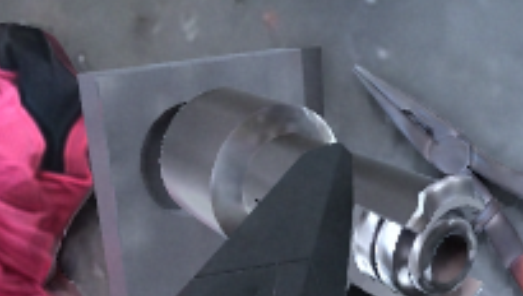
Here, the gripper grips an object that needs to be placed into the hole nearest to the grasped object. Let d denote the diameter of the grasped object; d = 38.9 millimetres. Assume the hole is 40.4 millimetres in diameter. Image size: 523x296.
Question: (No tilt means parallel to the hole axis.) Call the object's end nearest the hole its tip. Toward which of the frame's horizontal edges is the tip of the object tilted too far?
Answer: Toward the top edge
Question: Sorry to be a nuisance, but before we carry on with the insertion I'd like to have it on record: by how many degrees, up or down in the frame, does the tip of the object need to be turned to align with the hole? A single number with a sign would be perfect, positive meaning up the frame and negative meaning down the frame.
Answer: -6°
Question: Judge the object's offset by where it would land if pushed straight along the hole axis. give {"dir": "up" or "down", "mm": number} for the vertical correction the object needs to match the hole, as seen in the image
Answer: {"dir": "down", "mm": 3.8}
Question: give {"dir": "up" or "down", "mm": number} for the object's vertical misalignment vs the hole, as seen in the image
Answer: {"dir": "up", "mm": 3.8}
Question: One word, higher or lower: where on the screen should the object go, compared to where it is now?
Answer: lower
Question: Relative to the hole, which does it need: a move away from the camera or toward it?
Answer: away
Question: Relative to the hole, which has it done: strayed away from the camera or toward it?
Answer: toward
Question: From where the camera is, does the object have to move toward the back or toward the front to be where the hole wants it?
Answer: back
